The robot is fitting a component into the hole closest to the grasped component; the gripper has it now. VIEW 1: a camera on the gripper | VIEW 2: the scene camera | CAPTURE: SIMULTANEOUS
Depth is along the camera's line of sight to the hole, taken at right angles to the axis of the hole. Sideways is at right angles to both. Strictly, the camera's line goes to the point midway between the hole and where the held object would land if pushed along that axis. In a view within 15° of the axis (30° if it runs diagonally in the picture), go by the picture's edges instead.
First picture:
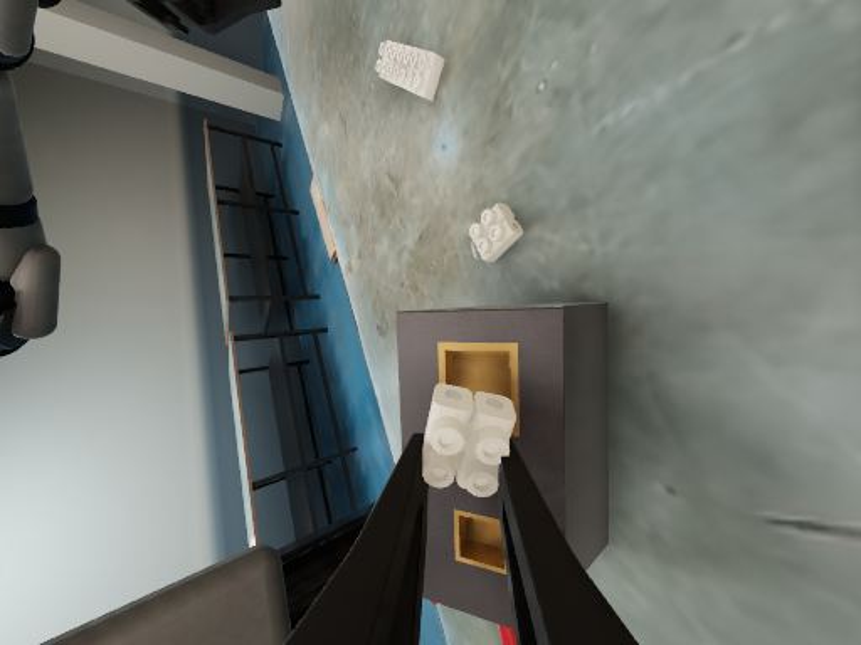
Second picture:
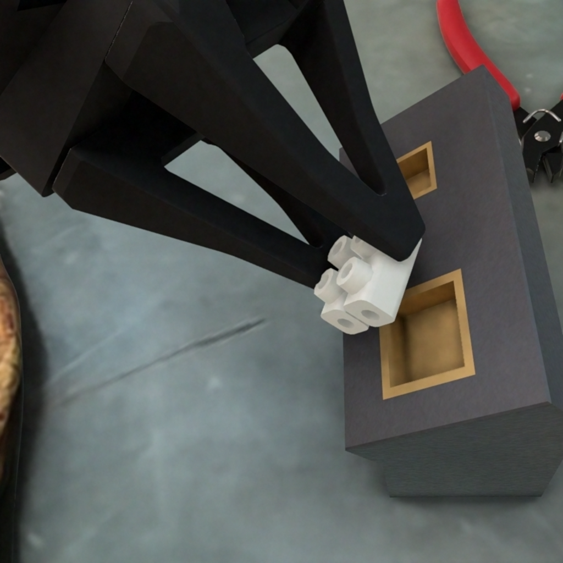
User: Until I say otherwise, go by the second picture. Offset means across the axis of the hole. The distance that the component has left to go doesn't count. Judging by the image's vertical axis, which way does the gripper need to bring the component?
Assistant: Down
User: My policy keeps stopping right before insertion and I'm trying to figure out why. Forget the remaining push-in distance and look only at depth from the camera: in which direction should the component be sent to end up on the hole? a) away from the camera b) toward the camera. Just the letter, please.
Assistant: b
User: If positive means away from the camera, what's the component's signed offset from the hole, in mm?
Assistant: +4 mm
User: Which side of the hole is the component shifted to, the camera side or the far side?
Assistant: The far side, 4 mm.
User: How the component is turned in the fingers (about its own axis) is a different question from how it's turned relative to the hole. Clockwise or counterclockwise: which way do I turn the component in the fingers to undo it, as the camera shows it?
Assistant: counterclockwise
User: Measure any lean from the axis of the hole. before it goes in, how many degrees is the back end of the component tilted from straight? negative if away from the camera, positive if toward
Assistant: -21°
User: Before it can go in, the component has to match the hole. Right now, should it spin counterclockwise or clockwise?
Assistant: counterclockwise
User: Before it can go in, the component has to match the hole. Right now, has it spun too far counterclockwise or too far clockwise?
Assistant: clockwise
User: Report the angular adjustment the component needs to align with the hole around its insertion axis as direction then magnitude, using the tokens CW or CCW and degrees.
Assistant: CCW 16
